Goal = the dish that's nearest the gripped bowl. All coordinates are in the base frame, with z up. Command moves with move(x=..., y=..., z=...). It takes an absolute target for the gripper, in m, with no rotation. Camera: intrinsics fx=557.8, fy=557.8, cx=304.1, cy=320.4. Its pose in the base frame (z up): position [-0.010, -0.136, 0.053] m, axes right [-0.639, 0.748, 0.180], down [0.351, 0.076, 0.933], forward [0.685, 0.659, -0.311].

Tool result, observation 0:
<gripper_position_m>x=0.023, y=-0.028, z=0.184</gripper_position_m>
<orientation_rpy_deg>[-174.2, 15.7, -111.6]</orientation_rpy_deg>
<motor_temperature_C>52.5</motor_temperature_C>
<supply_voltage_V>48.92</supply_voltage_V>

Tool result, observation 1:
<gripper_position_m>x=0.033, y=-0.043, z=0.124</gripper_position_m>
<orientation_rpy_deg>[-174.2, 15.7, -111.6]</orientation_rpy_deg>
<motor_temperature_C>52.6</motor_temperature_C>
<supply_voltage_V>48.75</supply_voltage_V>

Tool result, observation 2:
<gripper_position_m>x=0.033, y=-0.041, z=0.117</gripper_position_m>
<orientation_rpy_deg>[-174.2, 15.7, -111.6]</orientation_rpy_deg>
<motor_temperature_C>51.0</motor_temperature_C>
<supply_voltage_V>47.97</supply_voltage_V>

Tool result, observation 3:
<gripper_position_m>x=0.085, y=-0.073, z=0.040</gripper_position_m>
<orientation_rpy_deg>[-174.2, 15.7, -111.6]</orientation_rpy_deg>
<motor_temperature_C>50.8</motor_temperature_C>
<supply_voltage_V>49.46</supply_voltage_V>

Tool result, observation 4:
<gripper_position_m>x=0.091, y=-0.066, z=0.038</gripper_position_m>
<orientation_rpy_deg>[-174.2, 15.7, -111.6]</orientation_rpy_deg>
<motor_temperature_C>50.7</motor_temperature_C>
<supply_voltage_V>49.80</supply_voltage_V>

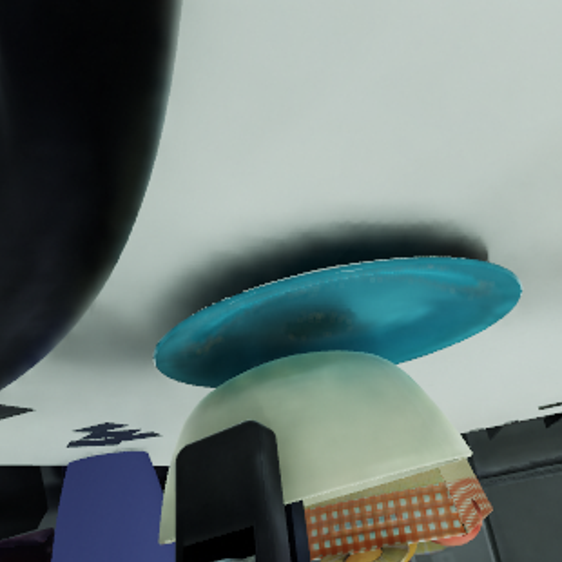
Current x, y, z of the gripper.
x=0.091, y=-0.066, z=0.038
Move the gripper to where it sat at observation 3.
move(x=0.085, y=-0.073, z=0.040)
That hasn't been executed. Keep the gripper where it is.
move(x=0.091, y=-0.066, z=0.038)
